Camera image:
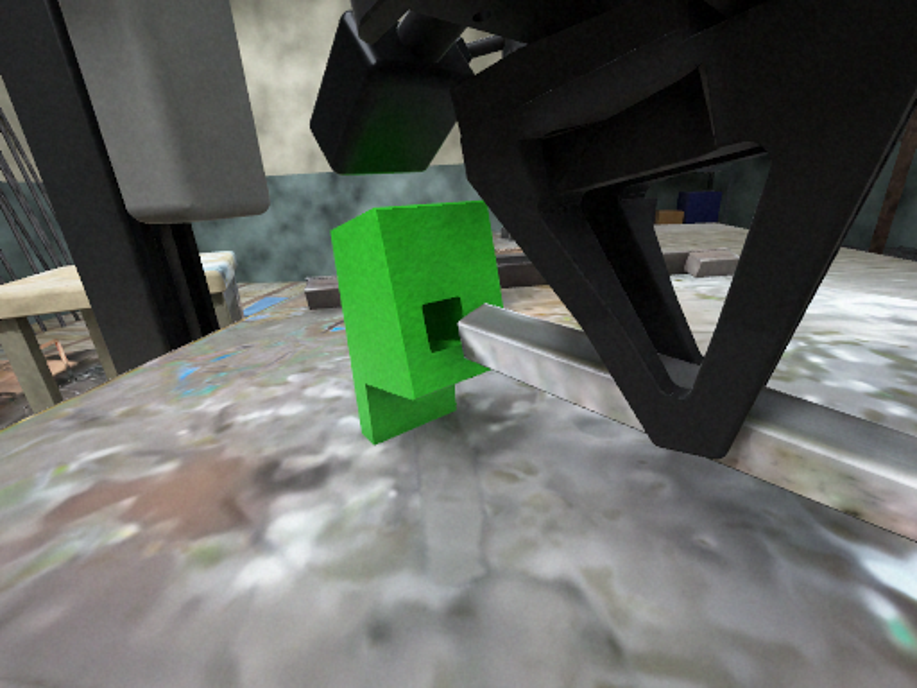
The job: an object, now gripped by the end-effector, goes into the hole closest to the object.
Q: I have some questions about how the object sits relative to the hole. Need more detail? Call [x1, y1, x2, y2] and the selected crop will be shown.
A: [390, 200, 670, 480]
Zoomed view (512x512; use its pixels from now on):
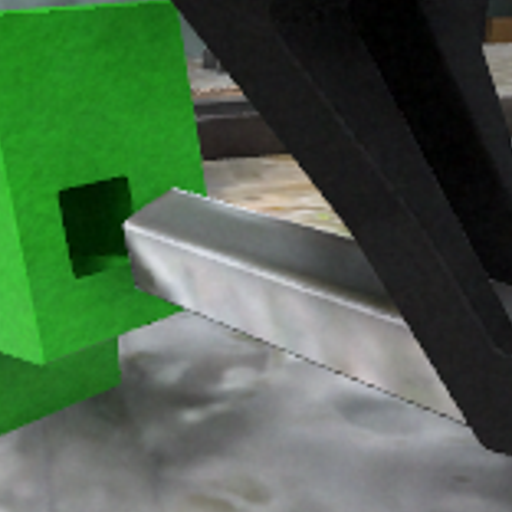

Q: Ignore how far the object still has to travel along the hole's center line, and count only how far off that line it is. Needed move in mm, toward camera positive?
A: 6.1 mm

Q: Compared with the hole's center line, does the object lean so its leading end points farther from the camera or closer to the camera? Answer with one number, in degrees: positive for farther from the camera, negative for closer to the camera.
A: -12

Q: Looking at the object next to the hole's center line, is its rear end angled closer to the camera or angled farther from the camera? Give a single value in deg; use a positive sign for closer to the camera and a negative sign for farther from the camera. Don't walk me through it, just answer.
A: -12

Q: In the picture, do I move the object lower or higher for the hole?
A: Move it higher in the picture.

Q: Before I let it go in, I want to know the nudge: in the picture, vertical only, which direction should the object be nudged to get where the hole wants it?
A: Up

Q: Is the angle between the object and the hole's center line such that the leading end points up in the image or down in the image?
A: Up

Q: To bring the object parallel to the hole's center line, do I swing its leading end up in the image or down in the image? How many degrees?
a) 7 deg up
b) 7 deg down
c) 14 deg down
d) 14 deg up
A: c

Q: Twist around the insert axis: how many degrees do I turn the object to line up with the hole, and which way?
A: 15°, clockwise

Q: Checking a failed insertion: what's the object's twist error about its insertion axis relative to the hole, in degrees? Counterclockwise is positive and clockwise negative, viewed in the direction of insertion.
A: 15°
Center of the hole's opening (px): [101, 226]
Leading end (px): [152, 237]
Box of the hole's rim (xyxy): [56, 174, 142, 280]
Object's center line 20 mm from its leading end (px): [237, 267]
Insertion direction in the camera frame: [-0.58, -0.05, 0.81]
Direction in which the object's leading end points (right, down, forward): [-0.72, -0.29, 0.64]
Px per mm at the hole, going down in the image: 5.1
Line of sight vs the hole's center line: 34 deg
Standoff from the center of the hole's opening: 8.3 mm
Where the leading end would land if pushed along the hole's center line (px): [126, 236]
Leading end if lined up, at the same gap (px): [126, 226]
